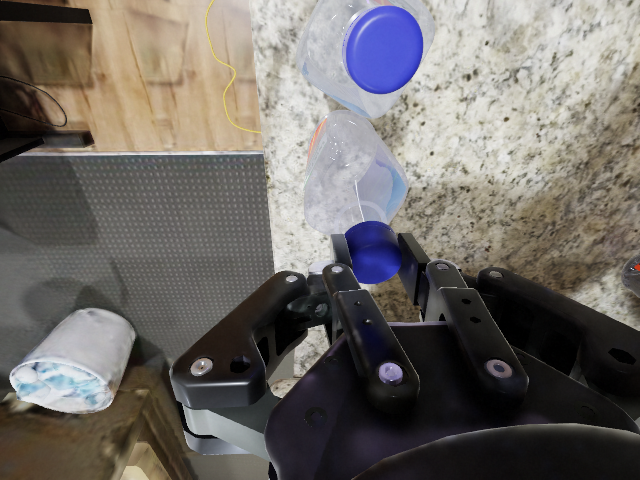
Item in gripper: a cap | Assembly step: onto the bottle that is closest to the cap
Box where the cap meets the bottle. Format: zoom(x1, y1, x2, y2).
zoom(320, 200, 420, 300)
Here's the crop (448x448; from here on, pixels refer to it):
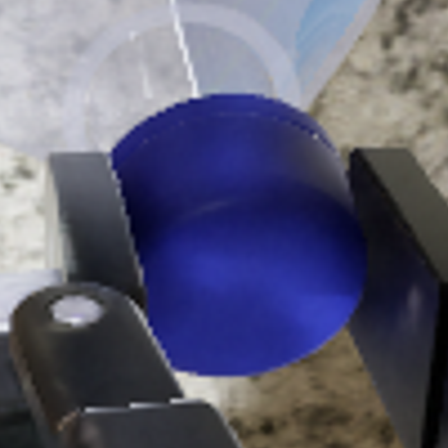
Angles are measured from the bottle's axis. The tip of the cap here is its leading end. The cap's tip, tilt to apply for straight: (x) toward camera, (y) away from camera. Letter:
y
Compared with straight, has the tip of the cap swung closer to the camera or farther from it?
closer
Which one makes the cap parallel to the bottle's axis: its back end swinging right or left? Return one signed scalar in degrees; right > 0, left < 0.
+1
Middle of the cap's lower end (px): [217, 194]
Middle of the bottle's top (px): [194, 171]
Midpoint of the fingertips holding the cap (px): [219, 223]
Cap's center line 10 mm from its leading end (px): [229, 248]
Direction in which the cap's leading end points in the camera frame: [-0.03, -0.63, 0.78]
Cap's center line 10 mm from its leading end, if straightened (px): [229, 242]
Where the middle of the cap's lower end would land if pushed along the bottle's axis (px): [209, 166]
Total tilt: 5 deg
